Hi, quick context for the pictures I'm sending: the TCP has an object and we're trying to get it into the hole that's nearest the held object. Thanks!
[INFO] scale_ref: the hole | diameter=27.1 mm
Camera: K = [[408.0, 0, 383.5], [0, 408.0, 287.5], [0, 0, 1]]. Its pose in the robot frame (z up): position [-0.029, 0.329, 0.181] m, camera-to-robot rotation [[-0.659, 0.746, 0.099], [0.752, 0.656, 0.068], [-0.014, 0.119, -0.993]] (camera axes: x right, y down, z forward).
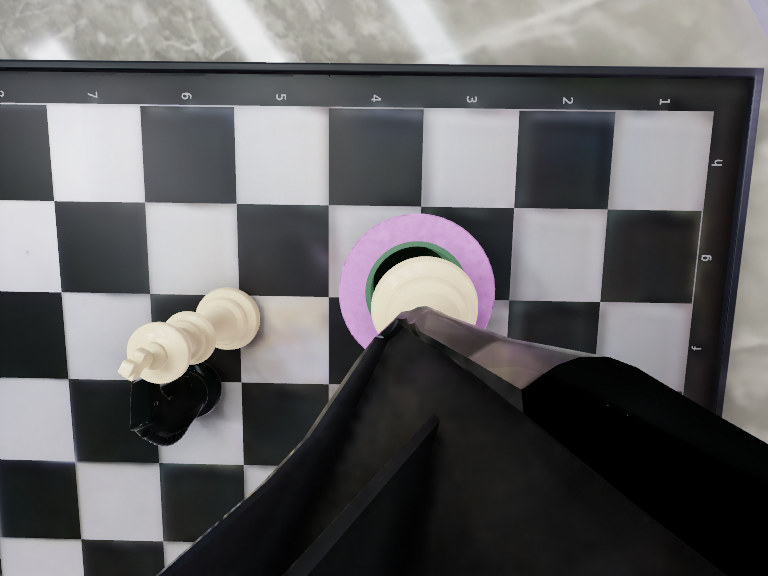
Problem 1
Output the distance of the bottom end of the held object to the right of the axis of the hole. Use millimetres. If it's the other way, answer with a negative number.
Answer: 0.2
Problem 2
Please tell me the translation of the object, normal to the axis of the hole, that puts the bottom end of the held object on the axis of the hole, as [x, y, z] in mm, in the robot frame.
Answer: [-0.1, -0.4, 0.0]
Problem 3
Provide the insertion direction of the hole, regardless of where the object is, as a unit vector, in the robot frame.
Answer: [0.00, 0.00, -1.00]
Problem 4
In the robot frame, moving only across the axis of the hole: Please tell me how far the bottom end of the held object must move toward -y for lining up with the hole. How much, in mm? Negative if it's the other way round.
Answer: 0.4
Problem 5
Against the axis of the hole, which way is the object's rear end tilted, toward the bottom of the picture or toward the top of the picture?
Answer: down
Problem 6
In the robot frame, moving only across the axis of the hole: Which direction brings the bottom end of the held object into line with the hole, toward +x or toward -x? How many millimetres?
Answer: 0.1 mm -x
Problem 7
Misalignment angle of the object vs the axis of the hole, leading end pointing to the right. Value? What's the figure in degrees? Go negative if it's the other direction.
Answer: -2
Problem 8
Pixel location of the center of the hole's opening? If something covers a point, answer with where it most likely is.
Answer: (416, 293)
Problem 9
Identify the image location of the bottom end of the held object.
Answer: (423, 305)
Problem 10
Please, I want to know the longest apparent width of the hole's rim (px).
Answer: 93
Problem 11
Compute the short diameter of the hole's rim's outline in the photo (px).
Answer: 91
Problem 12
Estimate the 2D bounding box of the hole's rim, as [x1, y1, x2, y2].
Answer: [370, 246, 462, 338]
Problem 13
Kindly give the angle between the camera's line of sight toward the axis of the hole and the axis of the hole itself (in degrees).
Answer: 8
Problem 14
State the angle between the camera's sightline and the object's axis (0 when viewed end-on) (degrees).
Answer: 21
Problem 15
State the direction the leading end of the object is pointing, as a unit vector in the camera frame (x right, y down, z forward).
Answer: [-0.01, -0.30, 0.96]
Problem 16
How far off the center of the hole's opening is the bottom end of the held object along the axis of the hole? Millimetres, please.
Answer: Unclear when looking along the axis: about 11 to 24 mm. A look from the side would help.
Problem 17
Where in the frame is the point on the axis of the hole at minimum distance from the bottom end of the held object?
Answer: (422, 304)
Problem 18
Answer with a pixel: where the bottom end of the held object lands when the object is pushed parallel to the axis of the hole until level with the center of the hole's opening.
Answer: (417, 294)
